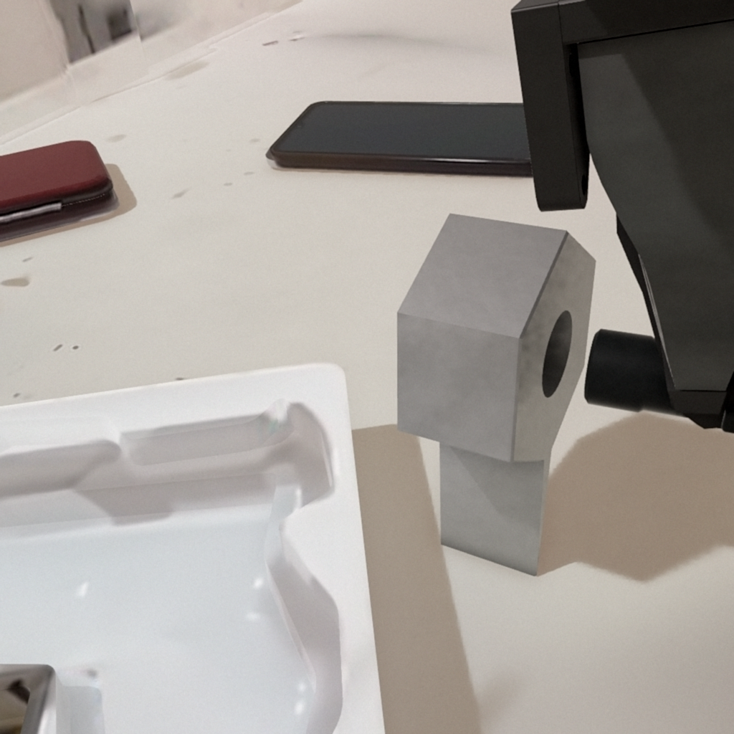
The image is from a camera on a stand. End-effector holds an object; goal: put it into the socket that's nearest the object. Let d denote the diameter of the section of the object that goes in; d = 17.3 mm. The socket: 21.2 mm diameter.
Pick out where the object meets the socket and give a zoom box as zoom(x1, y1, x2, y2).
zoom(470, 270, 690, 490)
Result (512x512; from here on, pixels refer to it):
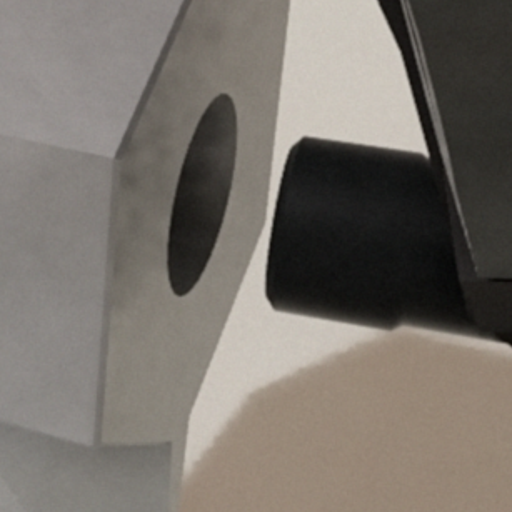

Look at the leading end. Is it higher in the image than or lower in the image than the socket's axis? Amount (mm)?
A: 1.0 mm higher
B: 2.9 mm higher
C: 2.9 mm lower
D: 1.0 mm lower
D

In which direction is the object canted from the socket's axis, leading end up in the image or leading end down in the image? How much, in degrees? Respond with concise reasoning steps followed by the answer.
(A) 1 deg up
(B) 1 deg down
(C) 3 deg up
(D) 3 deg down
Leading end at (279, 221)
10 mm back along its center line: (385, 238)
If it were straight, that would be at (382, 244)
The difference has a component of 6.1 px up in the image
At about 10.48 px/mm, that's 6.1 / 10.48 = 0.6 mm
Its tail end leans asin(0.6 / 10) = 3° that way, so its leading end points down in the image
So: D

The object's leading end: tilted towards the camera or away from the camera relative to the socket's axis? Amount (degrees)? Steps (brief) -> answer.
Leading end at (279, 221)
10 mm back along its center line: (385, 238)
If it were straight, that would be at (382, 244)
The difference has a component of 2.3 px away from the camera
At about 1.83 px/mm, that's 2.3 / 1.83 = 1.3 mm
Its tail end leans asin(1.3 / 10) = 7° that way, so its leading end points towards the camera
So: Towards, 7 deg

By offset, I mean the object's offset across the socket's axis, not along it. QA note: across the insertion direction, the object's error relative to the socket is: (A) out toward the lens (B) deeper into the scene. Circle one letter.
A

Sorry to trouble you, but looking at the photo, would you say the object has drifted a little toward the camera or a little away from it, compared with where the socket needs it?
toward
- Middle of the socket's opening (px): (203, 195)
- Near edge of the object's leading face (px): (270, 219)
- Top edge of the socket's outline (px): (226, 93)
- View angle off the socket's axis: 75 deg

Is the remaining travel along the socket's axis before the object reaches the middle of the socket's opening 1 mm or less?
No
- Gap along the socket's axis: 9.2 mm
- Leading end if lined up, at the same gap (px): (292, 214)
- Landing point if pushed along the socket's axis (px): (188, 202)
